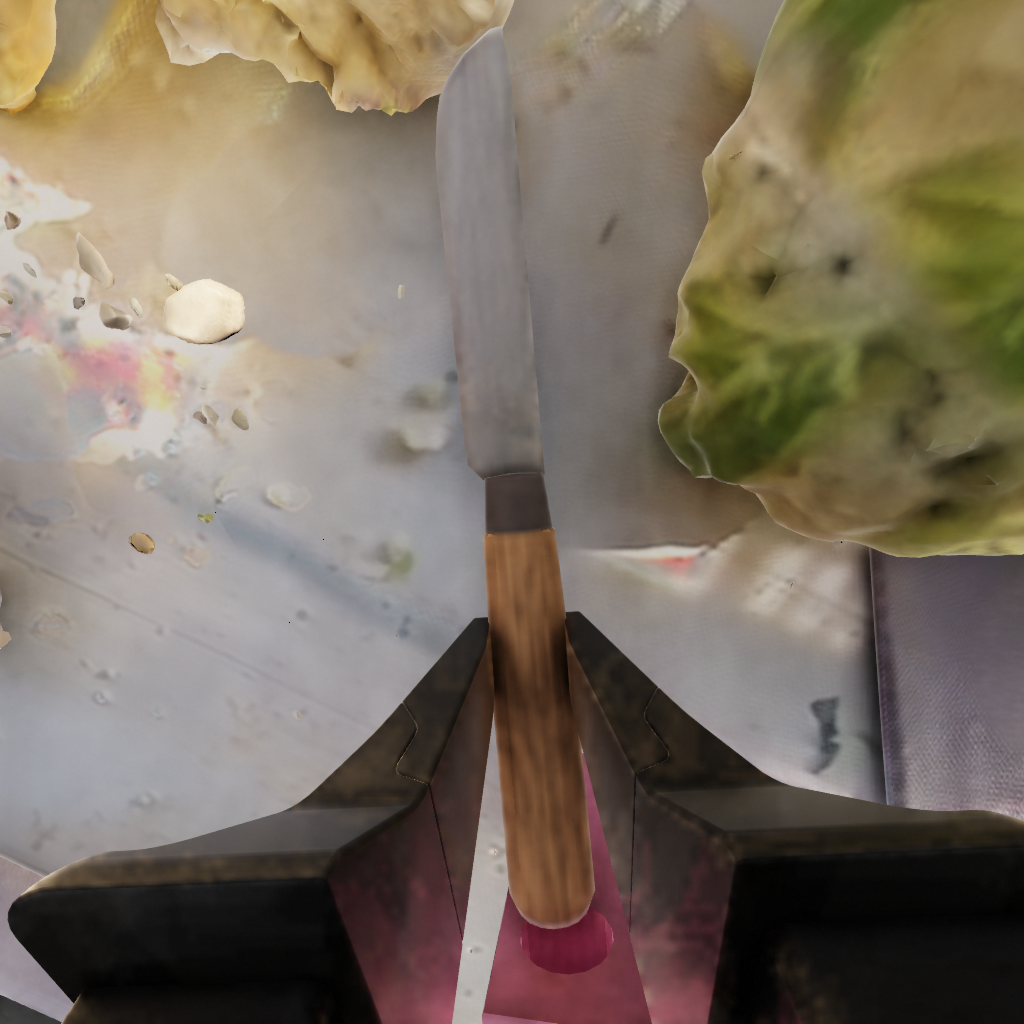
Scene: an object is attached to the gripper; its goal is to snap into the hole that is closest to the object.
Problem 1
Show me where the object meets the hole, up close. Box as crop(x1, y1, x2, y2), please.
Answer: crop(340, 560, 790, 1010)
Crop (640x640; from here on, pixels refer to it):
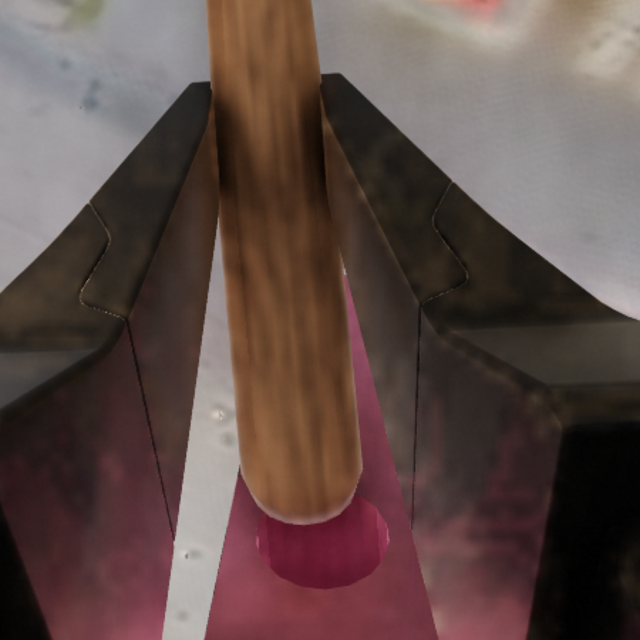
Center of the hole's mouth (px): (321, 533)
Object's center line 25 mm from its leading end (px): (291, 361)
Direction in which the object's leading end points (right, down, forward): [0.10, 0.99, 0.10]

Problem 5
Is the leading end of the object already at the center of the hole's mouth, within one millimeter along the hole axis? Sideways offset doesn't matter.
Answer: No
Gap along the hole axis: 3.0 mm
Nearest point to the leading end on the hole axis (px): (320, 517)
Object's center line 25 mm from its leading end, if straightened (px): (292, 359)
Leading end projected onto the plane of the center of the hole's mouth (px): (305, 506)

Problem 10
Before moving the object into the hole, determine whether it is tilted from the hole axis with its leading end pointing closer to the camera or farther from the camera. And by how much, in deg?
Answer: 1° farther

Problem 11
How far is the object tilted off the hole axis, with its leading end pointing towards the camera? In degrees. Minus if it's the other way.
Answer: -1

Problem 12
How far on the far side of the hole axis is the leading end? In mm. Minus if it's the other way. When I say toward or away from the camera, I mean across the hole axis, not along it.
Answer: 4.9

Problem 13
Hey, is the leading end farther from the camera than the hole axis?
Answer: Yes

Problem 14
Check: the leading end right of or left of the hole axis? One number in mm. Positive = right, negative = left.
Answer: -2.5

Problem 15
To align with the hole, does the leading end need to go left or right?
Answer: Right
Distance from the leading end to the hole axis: 5.5 mm
